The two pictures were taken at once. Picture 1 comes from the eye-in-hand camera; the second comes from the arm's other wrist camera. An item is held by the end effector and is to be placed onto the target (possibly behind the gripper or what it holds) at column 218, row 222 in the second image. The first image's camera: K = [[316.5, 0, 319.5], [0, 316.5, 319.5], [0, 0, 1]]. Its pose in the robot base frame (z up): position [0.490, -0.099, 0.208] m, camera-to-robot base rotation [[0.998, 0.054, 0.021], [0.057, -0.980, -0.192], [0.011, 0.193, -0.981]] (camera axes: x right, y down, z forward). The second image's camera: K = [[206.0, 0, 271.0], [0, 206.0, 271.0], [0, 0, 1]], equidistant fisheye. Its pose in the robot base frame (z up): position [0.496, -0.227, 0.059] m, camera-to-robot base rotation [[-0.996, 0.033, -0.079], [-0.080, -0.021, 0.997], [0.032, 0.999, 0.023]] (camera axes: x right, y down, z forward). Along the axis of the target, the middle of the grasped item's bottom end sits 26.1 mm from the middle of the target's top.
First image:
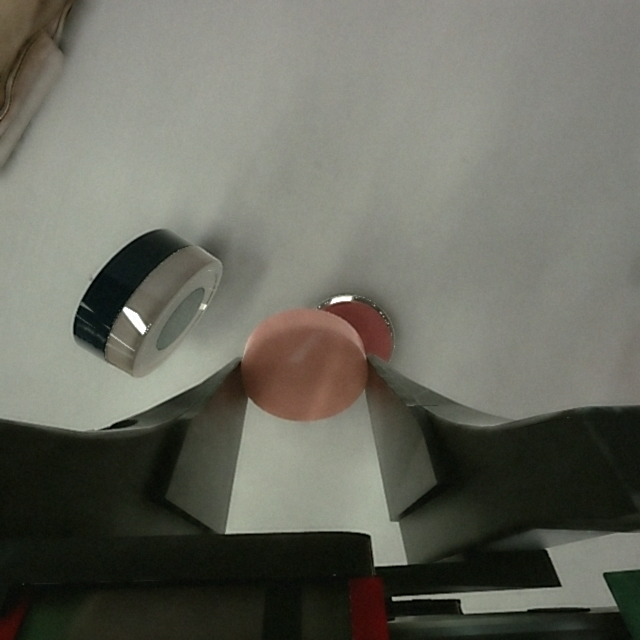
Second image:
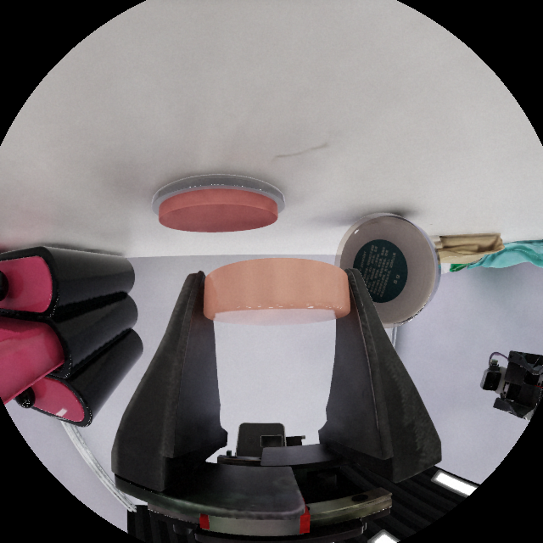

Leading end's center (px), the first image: (304, 359)
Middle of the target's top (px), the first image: (348, 345)
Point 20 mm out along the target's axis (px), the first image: (352, 356)
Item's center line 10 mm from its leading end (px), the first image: (304, 374)
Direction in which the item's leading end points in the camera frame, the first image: [-0.03, -0.53, 0.85]
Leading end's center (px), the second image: (276, 285)
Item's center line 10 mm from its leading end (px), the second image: (276, 310)
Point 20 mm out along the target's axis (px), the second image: (219, 272)
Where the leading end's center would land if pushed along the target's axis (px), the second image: (274, 220)
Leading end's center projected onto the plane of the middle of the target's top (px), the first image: (306, 344)
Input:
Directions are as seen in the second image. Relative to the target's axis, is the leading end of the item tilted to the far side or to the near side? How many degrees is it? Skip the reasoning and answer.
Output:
Far side, 21°
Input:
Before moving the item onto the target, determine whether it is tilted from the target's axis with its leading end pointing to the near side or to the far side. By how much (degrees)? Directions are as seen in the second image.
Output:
Far side, 21°
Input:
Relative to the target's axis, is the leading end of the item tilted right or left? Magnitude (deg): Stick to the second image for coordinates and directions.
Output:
Right, 3°
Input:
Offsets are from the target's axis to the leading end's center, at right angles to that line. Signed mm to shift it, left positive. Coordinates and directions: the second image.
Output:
22.7 mm
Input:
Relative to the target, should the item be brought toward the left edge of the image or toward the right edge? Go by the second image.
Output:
It should be brought toward the left edge.
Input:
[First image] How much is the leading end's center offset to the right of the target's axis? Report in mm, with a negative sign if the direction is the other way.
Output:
-22.5
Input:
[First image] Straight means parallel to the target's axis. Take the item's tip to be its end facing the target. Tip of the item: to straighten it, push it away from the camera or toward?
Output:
Away
